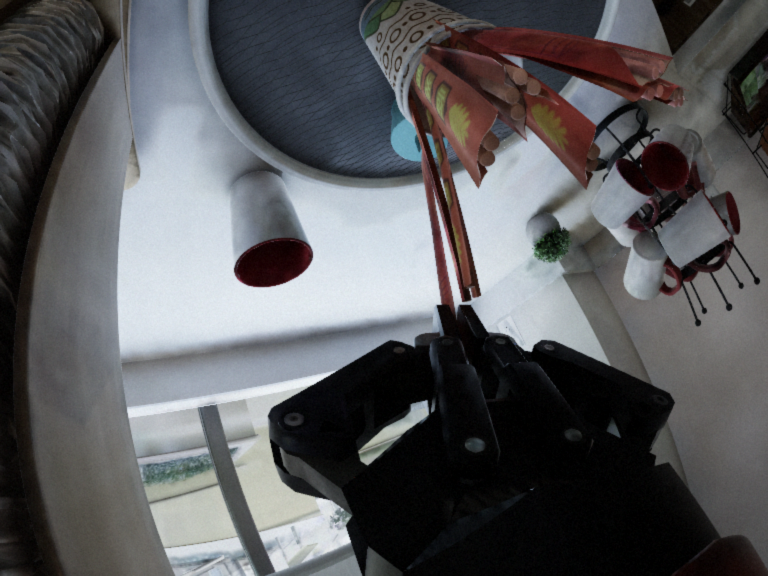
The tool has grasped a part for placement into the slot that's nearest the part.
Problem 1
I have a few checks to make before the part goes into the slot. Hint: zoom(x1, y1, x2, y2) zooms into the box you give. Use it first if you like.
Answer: zoom(350, 110, 500, 260)
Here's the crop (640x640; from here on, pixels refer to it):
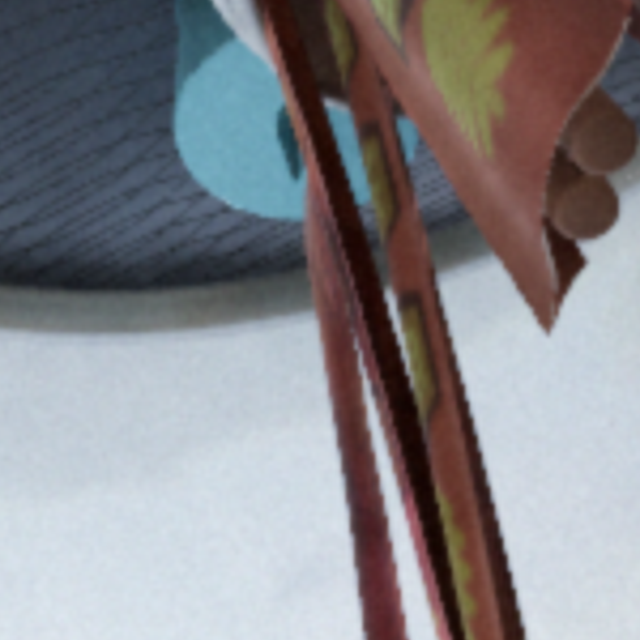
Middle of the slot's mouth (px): (296, 128)
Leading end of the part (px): (306, 201)
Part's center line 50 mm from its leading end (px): (327, 309)
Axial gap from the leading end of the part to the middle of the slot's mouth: 7 mm
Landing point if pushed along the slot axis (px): (305, 182)
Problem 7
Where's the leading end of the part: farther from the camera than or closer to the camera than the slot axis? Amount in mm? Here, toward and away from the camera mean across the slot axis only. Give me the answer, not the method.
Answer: Farther, 16 mm
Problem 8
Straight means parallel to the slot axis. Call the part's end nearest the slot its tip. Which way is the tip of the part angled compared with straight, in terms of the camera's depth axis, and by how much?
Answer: Away from the camera, 13°
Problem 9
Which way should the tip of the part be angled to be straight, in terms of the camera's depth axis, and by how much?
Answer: Toward the camera, 13°
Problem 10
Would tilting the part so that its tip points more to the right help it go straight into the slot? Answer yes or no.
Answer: yes
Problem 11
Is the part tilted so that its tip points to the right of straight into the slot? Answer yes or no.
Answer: no
